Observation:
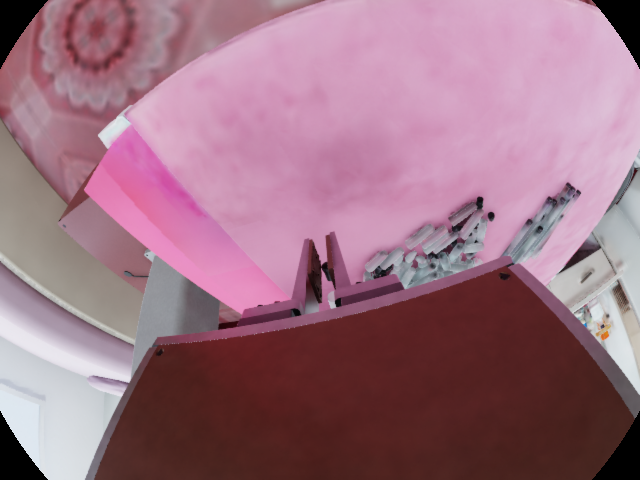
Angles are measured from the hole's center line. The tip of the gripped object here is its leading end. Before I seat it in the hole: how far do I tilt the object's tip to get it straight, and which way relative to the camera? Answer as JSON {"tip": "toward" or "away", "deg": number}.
{"tip": "away", "deg": 22}
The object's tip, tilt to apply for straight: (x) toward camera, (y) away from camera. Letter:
y
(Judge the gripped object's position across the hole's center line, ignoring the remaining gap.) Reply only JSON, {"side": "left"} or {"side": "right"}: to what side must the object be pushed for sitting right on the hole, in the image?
{"side": "left"}
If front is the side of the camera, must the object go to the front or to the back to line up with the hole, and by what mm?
To the front, 2.7 mm.
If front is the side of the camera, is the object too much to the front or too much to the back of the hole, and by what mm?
Too much to the back, 2.7 mm.
